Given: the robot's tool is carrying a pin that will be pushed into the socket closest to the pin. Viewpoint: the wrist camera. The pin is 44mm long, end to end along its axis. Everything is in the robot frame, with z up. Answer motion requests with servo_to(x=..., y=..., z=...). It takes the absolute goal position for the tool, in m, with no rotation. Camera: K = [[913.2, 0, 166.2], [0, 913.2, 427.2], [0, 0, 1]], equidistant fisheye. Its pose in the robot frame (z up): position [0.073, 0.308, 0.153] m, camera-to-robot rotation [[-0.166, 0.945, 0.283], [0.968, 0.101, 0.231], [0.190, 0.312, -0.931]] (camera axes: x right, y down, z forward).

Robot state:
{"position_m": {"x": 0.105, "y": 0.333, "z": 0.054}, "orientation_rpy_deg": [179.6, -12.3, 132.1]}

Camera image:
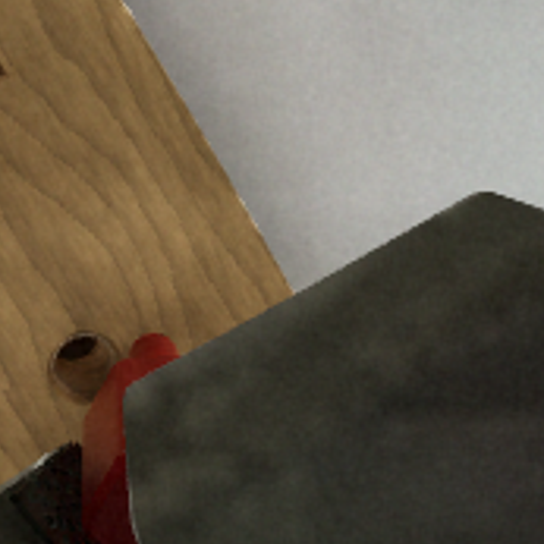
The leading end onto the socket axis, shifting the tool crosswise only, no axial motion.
servo_to(x=0.110, y=0.325, z=0.054)

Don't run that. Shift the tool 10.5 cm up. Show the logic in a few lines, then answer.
Now at {"x": 0.105, "y": 0.333, "z": 0.054}
Move by {"x": 0.000, "y": 0.000, "z": 0.105}
x: 0.105 + 0.000 = 0.105
y: 0.333 + 0.000 = 0.333
z: 0.054 + 0.105 = 0.159
So: servo_to(x=0.105, y=0.333, z=0.159)

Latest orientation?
[179.6, -12.3, 132.1]
